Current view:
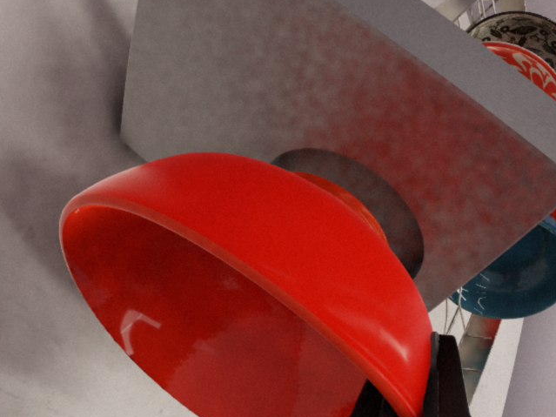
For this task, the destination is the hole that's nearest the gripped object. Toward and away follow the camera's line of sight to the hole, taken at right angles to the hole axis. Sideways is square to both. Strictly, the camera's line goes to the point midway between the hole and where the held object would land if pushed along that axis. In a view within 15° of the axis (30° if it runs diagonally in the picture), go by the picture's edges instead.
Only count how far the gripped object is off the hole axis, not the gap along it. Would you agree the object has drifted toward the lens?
Yes

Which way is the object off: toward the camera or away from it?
Toward the camera, 2.7 mm.

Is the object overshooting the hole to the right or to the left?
left

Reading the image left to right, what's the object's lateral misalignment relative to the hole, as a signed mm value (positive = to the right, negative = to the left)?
-3.0 mm
